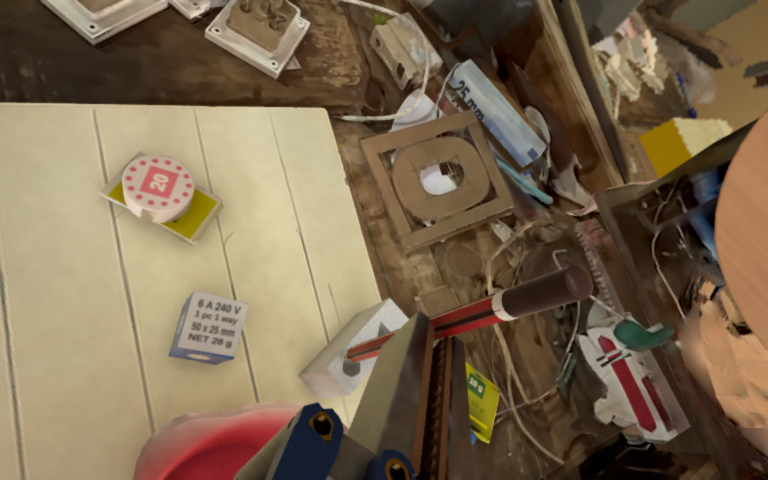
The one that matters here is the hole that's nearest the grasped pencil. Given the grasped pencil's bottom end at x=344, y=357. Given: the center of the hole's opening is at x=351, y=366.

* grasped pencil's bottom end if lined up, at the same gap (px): x=352, y=366

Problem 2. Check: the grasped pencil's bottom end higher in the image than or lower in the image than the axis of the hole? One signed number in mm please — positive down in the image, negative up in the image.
-5.5

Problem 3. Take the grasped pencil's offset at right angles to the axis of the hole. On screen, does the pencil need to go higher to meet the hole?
No
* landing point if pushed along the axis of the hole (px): x=343, y=357

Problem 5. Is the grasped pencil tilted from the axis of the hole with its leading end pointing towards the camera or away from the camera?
away

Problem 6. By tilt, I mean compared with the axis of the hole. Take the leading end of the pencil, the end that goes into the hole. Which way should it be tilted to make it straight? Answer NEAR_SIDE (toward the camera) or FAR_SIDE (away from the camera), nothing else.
NEAR_SIDE
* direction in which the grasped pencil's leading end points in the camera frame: [-0.39, 0.33, 0.86]

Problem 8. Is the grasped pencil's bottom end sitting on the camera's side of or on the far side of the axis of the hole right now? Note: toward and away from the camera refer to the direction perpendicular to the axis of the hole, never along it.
camera's side

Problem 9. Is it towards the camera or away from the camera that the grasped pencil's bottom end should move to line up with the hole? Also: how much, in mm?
3.3 mm away
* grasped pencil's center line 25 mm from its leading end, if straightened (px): x=364, y=351
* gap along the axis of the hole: 0.9 mm
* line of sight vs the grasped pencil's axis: 19 deg
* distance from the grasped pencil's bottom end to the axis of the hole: 6.4 mm
